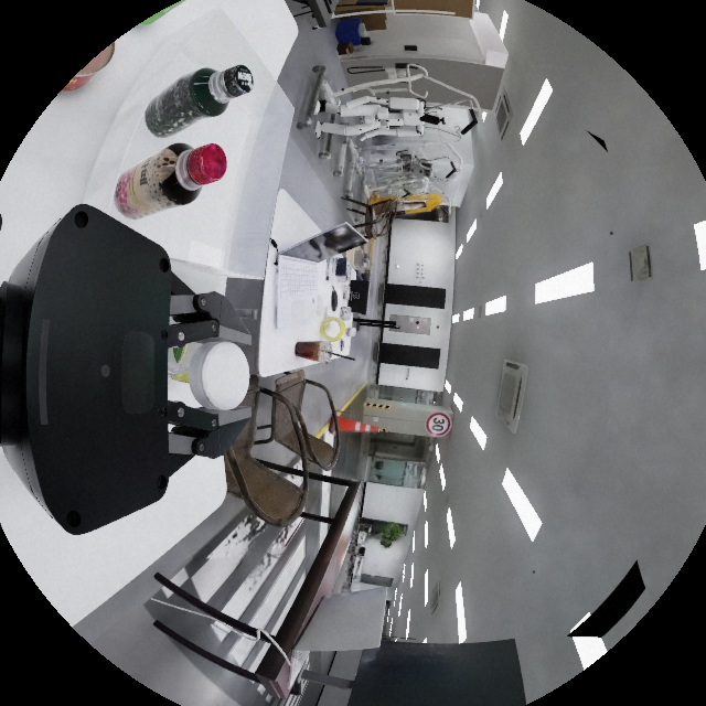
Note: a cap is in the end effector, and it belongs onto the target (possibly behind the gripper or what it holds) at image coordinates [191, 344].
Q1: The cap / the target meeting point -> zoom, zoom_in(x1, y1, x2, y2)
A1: zoom_in(90, 250, 290, 450)
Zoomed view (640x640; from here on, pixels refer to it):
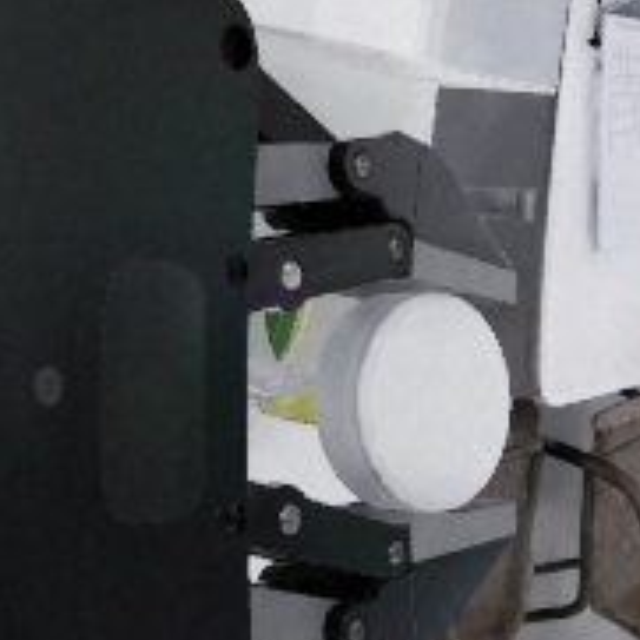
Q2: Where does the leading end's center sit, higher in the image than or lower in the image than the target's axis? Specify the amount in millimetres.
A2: lower, 15.6 mm
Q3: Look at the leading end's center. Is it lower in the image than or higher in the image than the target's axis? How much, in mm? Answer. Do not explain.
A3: lower, 15.6 mm
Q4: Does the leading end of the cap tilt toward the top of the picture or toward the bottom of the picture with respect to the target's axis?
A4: down
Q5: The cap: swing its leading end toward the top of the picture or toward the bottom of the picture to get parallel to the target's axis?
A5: up
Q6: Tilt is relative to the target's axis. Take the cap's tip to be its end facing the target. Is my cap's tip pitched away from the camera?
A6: Yes.
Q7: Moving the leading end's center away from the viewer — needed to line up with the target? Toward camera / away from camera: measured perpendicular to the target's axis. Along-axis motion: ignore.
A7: no
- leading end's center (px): (397, 401)
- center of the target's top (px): (325, 303)
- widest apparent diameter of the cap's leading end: 217 px
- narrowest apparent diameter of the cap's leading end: 156 px
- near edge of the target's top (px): (259, 287)
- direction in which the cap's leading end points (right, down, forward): [-0.95, 0.04, 0.32]
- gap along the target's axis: 18.4 mm
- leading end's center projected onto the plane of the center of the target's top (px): (328, 387)
